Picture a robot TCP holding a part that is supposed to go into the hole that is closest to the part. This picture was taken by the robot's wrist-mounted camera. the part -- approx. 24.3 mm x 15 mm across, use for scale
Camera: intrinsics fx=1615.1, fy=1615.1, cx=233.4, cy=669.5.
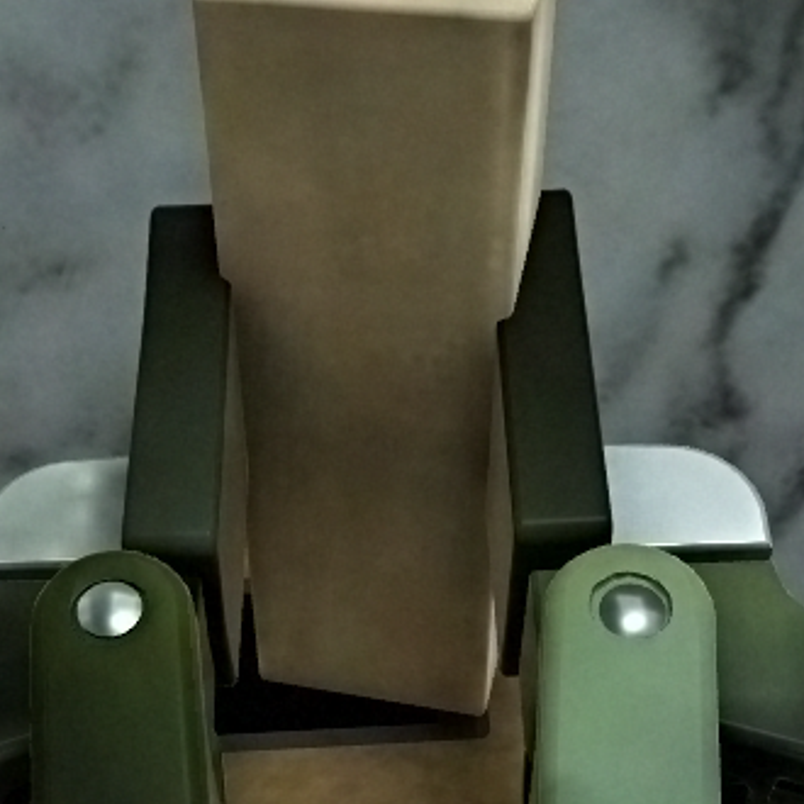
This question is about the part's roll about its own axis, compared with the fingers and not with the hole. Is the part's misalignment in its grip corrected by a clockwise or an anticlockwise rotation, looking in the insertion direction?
Anticlockwise
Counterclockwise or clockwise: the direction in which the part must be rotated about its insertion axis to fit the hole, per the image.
counterclockwise
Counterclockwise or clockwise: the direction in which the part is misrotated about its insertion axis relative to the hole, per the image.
clockwise
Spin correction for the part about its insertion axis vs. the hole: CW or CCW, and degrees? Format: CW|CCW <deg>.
CCW 16.0
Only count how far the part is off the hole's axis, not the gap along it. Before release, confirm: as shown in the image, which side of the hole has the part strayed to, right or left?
Right
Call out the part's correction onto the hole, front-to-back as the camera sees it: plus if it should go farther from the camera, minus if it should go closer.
+2 mm
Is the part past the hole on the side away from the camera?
No
